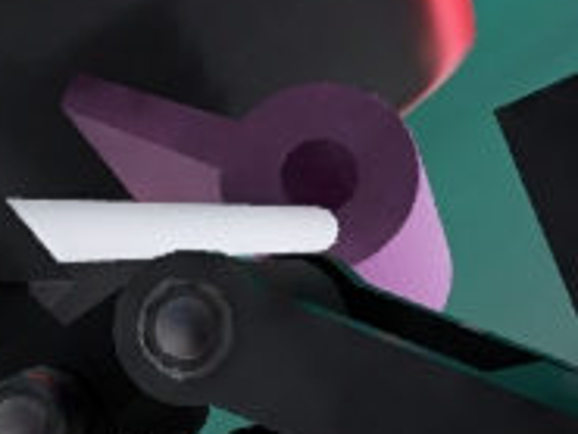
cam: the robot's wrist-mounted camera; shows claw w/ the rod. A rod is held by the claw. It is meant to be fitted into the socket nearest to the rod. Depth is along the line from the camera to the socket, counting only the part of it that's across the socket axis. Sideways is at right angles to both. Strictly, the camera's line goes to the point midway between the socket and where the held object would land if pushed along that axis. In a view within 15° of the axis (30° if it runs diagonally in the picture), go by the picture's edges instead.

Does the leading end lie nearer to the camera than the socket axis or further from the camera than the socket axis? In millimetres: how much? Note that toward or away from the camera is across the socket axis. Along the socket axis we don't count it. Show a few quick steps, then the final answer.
Leading end at (319, 229), socket at (319, 176)
Gap along the axis ≈ 1.6 mm
Pushed straight in, it lands at (321, 233)
Its miss has a component of 52.4 px nearer to the camera
Scale that way ≈ 8.74 px/mm
Offset = 52.4 / 8.74 = 6.0 mm
Answer: nearer, 6.0 mm

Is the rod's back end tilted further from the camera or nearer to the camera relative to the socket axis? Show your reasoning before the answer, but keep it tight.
Leading end at (319, 229)
50 mm back along its center line: (124, 230)
If it were straight, that would be at (231, 62)
The difference has a component of 92.7 px nearer to the camera
At about 11.32 px/mm, that's 92.7 / 11.32 = 8.2 mm
Its back end leans asin(8.2 / 50) = 9° that way, so its leading end points further from the camera
Answer: nearer

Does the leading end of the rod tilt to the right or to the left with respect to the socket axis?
right

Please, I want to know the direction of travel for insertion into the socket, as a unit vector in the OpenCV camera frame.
[0.03, 0.27, 0.96]

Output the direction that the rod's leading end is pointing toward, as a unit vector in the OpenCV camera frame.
[0.20, -0.01, 0.98]

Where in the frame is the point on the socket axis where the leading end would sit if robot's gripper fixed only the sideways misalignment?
(317, 171)
